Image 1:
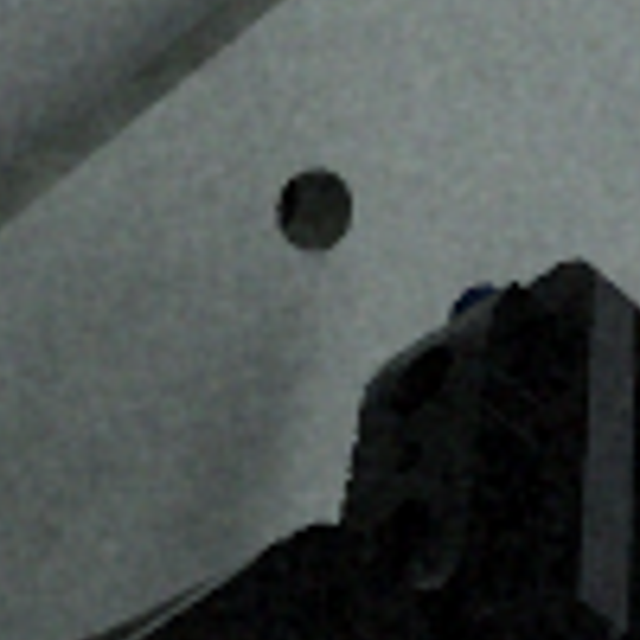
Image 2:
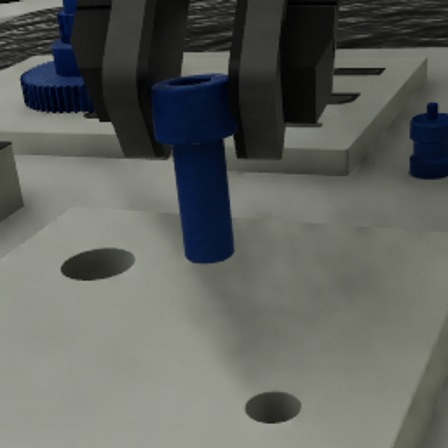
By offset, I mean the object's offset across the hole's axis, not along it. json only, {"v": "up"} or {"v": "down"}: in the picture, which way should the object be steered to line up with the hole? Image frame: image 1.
{"v": "up"}
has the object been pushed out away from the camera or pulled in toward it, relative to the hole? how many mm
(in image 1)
pushed out away from the camera, 5.9 mm
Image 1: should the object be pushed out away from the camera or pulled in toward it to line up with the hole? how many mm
pulled in toward the camera, 5.9 mm
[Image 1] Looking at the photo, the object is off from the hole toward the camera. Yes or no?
No
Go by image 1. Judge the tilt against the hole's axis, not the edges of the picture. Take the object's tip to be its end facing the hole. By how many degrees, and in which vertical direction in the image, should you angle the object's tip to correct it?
5° down
